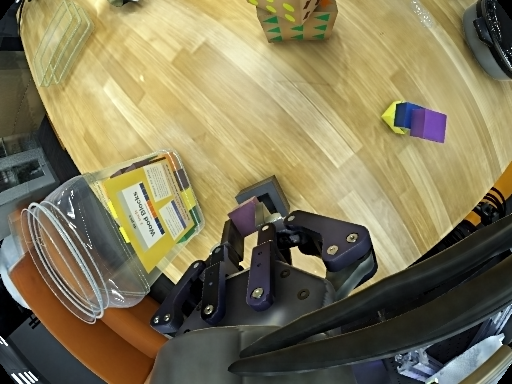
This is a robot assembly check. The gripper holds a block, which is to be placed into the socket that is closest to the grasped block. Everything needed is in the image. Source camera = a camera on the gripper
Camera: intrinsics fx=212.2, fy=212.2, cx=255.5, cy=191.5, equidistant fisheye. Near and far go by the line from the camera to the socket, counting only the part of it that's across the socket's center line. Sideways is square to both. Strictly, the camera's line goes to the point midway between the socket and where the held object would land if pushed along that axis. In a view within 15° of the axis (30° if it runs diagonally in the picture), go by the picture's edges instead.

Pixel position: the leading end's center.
(250, 213)

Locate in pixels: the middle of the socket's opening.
(262, 207)

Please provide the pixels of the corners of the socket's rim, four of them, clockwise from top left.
(246, 201), (267, 192), (278, 212), (257, 221)

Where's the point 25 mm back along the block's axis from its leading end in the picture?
(247, 219)

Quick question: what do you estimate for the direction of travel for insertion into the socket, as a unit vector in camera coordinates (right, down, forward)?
[0.20, -0.31, 0.93]

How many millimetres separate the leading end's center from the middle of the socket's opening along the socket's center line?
Can't tell exactly from this far: roughly 19 to 43 mm. A closer look would settle it.

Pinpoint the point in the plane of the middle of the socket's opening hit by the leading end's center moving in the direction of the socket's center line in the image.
(257, 201)

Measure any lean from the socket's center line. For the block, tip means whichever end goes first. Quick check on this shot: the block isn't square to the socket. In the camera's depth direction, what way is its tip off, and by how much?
Away from the camera, 12°

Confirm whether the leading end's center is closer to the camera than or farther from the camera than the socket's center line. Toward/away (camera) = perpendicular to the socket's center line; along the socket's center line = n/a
Closer

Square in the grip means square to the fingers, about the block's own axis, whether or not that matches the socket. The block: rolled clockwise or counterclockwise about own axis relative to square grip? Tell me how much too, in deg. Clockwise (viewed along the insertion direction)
0°

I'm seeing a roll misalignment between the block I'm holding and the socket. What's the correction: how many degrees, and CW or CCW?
4° CW

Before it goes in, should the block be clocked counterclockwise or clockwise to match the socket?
clockwise
